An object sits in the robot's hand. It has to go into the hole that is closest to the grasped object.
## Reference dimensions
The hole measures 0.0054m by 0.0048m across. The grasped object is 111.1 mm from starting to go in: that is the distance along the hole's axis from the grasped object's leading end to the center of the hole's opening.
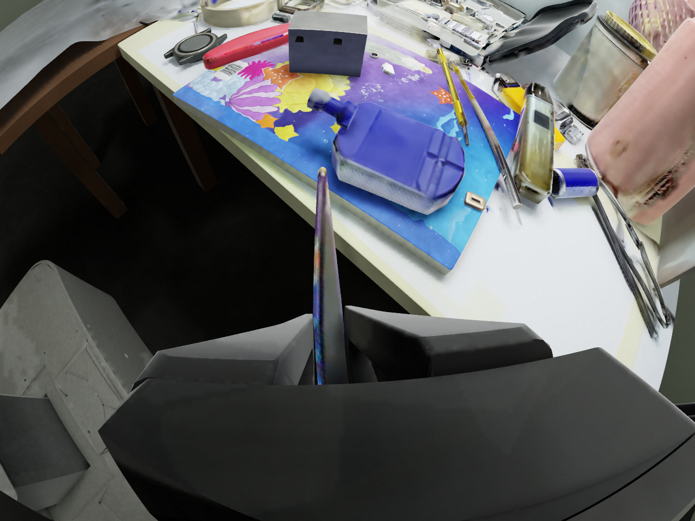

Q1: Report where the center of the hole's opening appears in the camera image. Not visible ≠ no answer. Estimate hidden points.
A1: (337, 41)

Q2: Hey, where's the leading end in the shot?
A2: (322, 167)

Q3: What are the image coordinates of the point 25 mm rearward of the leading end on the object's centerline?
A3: (325, 230)

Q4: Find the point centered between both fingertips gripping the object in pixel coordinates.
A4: (328, 327)

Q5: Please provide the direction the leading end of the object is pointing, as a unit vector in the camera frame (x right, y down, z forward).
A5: [-0.06, -0.99, 0.13]

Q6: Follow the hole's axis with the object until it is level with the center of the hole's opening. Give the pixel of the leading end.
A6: (337, 32)

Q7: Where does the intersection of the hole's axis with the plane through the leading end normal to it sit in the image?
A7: (323, 178)

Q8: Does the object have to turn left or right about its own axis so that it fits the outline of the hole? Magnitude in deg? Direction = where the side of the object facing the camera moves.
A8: Unclear from this view: probably between 39.0° left and 4.0° right. I'd look again from closer, or from another side.

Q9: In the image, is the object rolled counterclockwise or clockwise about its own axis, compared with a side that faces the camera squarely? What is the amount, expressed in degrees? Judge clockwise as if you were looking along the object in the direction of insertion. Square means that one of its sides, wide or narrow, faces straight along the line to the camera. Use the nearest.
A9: Unclear from this view: somewhere between 46.0° clockwise and 4.0° clockwise. I'd look again from closer, or from another side.

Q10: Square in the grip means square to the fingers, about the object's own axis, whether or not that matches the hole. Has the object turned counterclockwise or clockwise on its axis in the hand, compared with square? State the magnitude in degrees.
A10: Unclear from this view: somewhere between 45.0° clockwise and 2.0° clockwise. I'd look again from closer, or from another side.

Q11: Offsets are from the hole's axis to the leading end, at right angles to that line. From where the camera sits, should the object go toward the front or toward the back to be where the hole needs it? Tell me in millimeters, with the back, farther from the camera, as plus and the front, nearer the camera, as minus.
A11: +7 mm

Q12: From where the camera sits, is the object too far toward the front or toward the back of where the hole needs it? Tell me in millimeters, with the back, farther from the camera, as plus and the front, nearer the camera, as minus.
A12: -7 mm

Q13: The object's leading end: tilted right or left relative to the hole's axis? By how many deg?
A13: left, 7.3°

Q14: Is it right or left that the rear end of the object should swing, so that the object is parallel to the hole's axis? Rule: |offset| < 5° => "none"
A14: left

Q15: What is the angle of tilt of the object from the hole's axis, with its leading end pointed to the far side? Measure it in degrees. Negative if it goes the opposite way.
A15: -13.5
